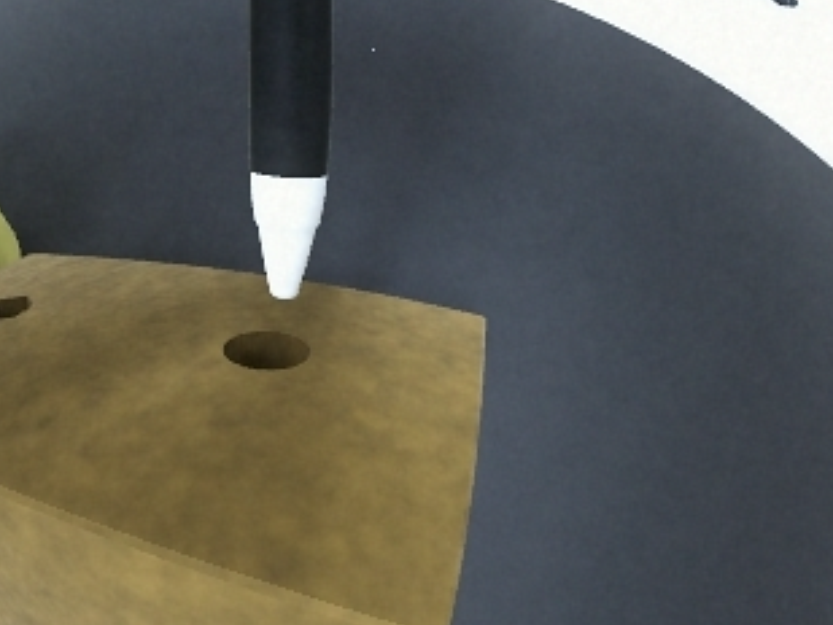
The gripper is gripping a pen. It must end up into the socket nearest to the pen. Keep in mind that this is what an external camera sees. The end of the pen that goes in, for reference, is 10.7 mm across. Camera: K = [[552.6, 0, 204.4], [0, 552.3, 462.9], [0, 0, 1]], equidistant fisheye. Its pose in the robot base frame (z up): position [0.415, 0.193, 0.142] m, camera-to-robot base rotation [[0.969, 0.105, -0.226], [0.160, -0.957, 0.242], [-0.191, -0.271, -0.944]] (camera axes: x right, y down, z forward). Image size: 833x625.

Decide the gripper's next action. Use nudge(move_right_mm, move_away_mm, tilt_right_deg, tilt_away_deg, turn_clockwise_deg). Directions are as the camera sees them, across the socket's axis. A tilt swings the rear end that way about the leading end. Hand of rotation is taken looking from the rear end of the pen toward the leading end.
nudge(-2.3, -3.4, -1, 1, 0)
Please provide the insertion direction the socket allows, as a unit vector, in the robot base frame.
[-0.02, -0.60, -0.80]
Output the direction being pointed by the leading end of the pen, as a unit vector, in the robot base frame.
[-0.04, -0.59, -0.81]
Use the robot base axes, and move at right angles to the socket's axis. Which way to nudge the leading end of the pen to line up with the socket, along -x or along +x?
-x
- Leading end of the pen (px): (283, 294)
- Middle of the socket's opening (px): (266, 349)
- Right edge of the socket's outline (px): (310, 351)
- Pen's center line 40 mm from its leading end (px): (291, 16)
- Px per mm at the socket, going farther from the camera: 3.0
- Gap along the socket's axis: 7.4 mm
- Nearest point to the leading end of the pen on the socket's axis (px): (267, 302)
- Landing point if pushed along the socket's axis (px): (282, 340)
